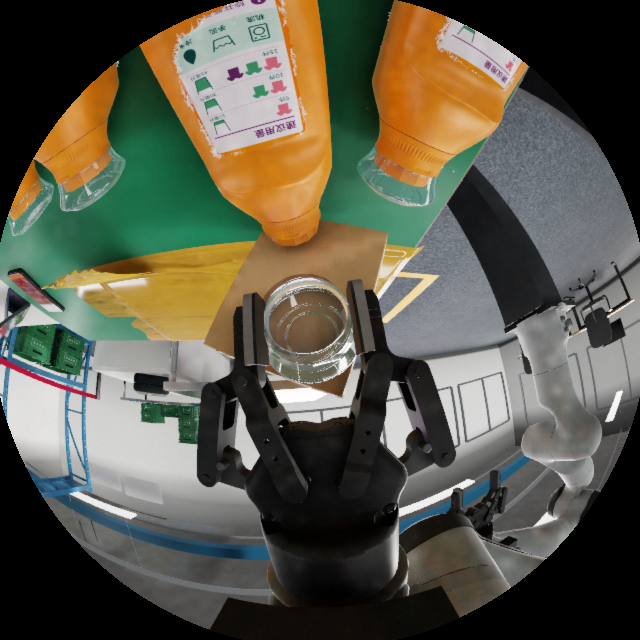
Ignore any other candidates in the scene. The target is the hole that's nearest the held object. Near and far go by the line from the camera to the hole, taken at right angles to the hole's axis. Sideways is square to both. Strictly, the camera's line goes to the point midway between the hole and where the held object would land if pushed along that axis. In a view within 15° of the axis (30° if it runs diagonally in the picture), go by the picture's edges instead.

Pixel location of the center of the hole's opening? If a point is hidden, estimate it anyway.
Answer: (300, 311)
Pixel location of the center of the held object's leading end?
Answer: (311, 336)
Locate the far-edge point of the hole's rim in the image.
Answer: (284, 278)
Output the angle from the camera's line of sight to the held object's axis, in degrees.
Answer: 19°
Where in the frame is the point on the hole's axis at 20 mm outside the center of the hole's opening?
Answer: (294, 298)
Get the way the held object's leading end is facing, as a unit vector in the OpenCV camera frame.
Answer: [0.06, 0.39, 0.92]
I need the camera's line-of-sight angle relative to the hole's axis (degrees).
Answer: 27°
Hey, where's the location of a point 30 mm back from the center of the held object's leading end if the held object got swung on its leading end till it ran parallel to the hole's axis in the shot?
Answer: (303, 319)
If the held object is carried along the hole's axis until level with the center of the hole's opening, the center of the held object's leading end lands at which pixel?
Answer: (312, 338)
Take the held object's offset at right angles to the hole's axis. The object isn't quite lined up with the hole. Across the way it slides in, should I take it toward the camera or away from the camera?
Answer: away
